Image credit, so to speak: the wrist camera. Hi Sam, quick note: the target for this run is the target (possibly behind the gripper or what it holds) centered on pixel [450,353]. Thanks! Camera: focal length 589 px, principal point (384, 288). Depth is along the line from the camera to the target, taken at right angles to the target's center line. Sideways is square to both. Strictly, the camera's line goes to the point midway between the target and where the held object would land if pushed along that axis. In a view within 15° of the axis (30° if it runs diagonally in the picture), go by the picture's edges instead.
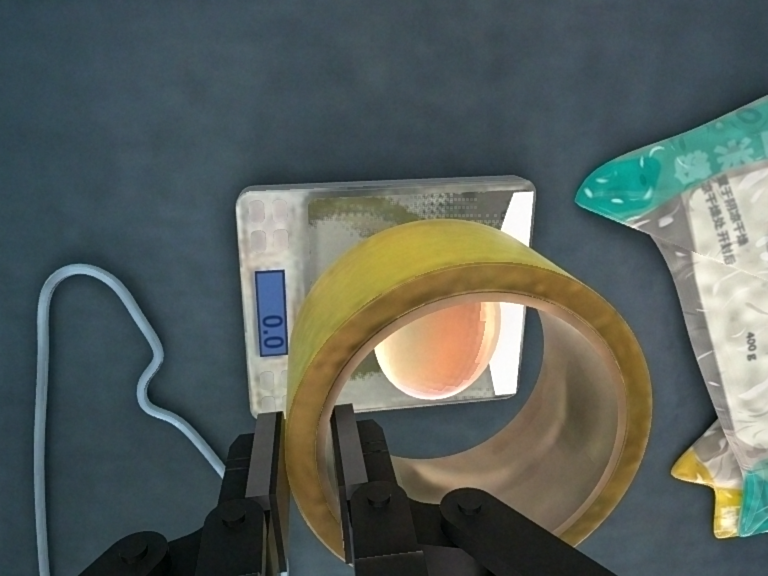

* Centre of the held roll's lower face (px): (433, 360)
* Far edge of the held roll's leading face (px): (493, 463)
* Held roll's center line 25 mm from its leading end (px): (451, 394)
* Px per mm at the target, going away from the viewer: 2.5
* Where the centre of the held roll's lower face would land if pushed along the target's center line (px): (431, 356)
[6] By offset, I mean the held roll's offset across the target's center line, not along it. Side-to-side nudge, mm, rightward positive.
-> 6.4 mm
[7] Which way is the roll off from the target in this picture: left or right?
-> left
